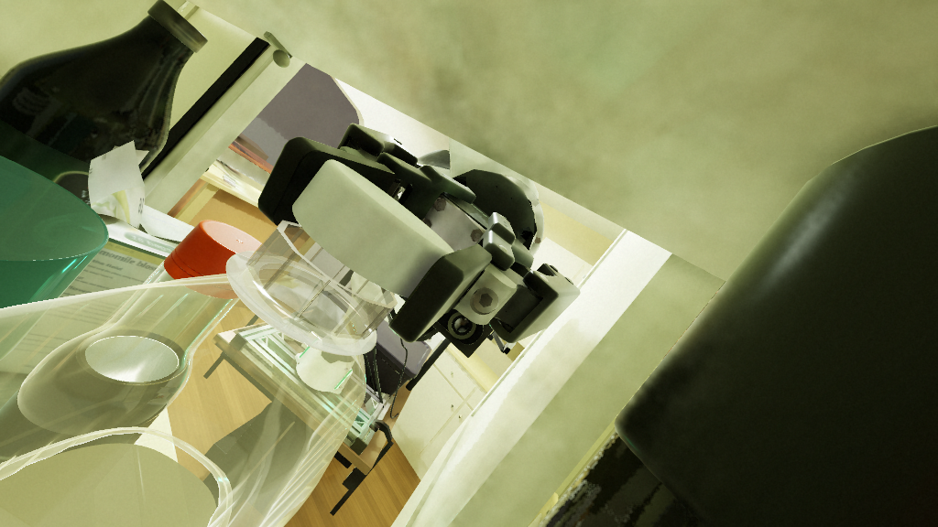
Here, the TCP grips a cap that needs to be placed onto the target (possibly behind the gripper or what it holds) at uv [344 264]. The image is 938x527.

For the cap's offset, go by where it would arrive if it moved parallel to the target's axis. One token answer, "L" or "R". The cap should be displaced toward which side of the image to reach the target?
L

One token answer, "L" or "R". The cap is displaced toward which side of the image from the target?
R

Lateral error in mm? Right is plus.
2.5 mm

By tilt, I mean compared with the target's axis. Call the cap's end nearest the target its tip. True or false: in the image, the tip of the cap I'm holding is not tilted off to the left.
True

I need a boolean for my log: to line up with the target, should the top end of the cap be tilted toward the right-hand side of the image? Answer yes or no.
yes

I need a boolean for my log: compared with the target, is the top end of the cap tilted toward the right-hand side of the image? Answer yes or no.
no

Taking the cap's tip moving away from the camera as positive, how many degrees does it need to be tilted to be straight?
-6.0°
